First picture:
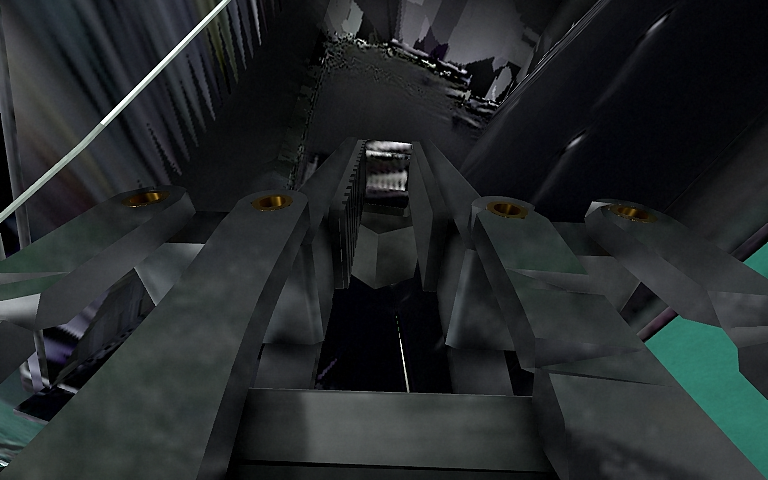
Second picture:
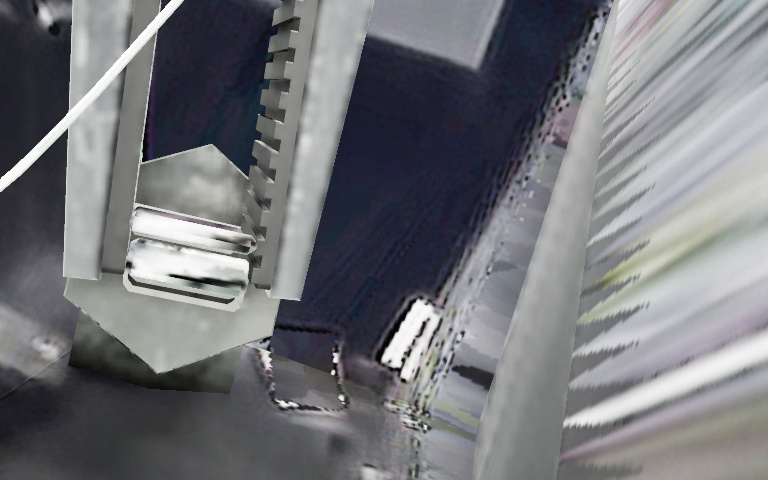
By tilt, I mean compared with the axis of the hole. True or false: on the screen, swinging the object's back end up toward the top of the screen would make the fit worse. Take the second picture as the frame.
True
